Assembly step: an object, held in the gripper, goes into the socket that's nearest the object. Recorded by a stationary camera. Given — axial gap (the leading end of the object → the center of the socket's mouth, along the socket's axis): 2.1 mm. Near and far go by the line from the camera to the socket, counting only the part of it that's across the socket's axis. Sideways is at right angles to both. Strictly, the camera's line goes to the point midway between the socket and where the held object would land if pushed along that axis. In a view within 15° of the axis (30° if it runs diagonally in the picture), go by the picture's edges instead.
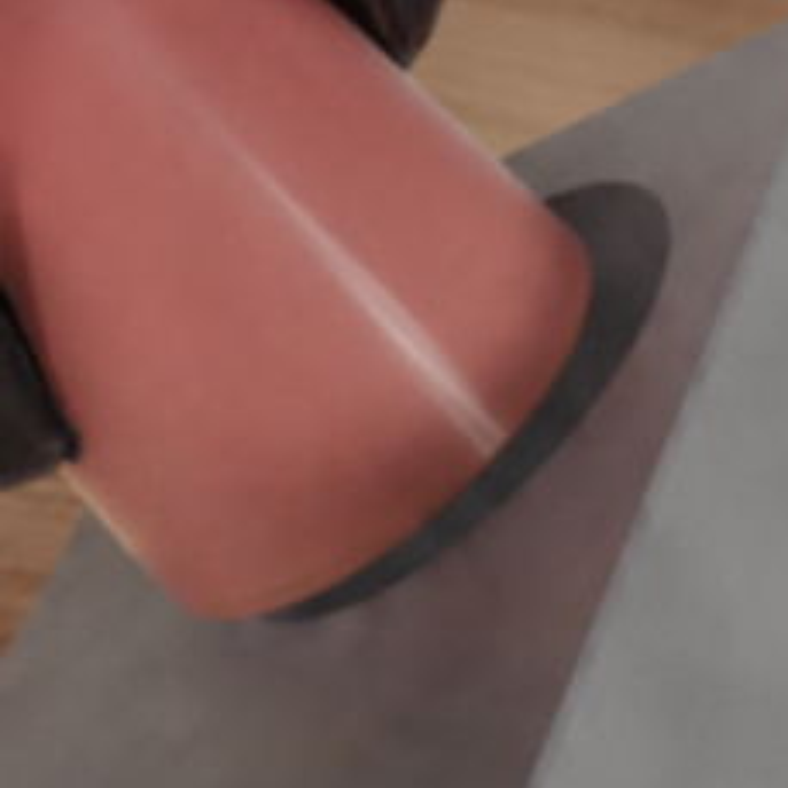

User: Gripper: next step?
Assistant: Swing the object's rear end 3° toward the bottom of the picture and 2° further from the camera, pivoting on its leading end. Shift the object 5 mm toward the top of the picture and 2 mm nearer to the camera. Then slide it straight in.
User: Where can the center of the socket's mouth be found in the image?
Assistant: (445, 394)
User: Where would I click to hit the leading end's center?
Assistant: (375, 414)
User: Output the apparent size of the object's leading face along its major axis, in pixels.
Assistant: 543 px
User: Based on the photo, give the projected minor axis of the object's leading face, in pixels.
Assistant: 219 px
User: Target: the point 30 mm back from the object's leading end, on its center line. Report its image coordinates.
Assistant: (116, 142)
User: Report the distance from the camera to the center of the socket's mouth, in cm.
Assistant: 25.6 cm
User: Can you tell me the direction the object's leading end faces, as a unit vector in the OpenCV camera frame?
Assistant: [0.52, 0.66, 0.55]
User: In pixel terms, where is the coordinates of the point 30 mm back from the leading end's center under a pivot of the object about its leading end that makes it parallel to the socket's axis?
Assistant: (97, 154)
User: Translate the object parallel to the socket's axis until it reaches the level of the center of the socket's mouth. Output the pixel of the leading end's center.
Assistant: (393, 431)
